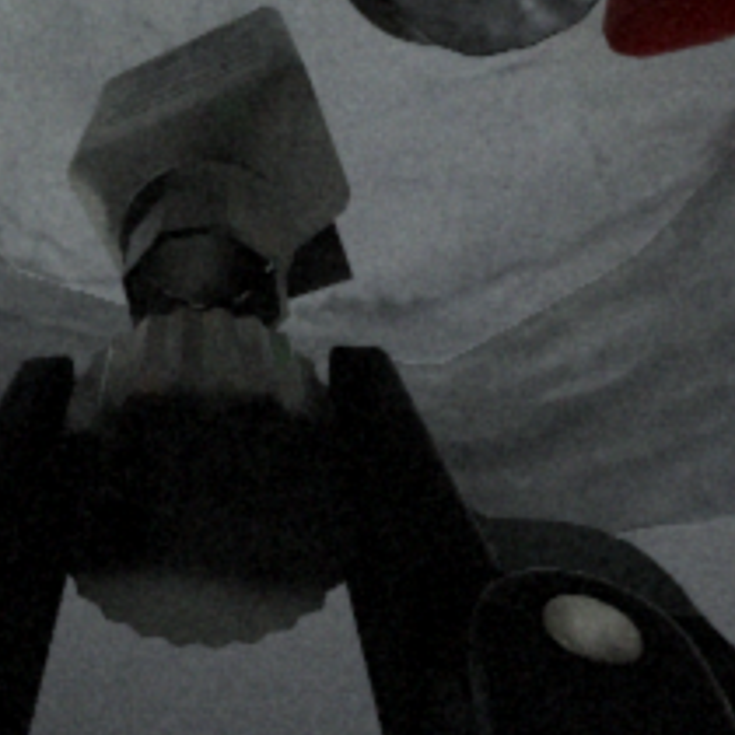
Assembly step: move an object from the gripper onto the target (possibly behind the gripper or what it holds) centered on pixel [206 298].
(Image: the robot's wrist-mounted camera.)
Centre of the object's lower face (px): (199, 429)
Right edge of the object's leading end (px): (335, 433)
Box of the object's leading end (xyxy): [69, 306, 335, 539]
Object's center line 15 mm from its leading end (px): (199, 503)
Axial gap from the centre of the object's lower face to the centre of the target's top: 31 mm
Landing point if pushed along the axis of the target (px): (202, 297)
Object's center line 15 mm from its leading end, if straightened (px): (198, 525)
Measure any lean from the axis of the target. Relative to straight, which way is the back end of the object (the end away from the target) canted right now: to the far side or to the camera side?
Camera side
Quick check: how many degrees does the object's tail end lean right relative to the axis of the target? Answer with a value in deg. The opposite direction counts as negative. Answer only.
1
